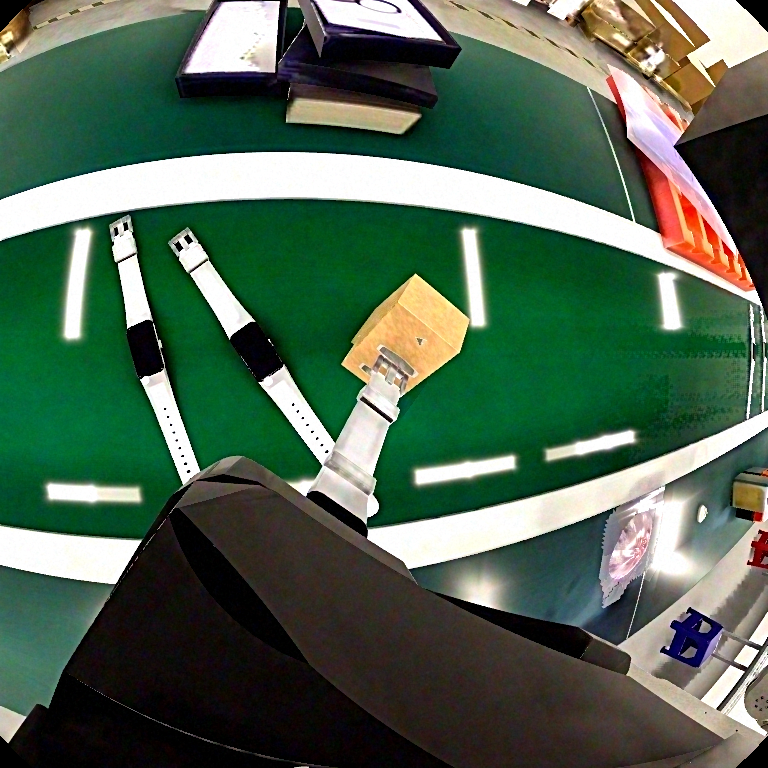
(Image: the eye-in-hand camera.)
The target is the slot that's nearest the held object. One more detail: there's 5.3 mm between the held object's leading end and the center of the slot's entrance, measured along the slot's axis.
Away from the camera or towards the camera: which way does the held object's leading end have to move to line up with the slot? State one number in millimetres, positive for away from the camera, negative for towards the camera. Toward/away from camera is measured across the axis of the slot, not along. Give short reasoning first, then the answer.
Leading end at [394, 365], slot at [398, 360]
Gap along the axis ≈ 5.3 mm
Pushed straight in, it lands at [397, 359]
Its miss has a component of 0.6 px towards the camera
Scale that way ≈ 1.29 px/mm
Offset = 0.6 / 1.29 = 0.5 mm
Answer: 0.5

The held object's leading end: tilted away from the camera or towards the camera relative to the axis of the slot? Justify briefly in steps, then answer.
Leading end at [394, 365]
50 mm back along its center line: [368, 421]
If it were straight, that would be at [358, 436]
The difference has a component of 14.8 px towards the camera
At about 1.23 px/mm, that's 14.8 / 1.23 = 12.0 mm
Its tail end leans asin(12.0 / 50) = 14° that way, so its leading end points away from the camera
Answer: Away

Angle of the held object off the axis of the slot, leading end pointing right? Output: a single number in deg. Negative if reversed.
-1

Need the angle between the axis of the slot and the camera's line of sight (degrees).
45°

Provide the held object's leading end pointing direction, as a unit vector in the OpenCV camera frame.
[0.25, -0.52, 0.82]

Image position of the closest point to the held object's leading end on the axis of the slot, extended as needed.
[395, 367]
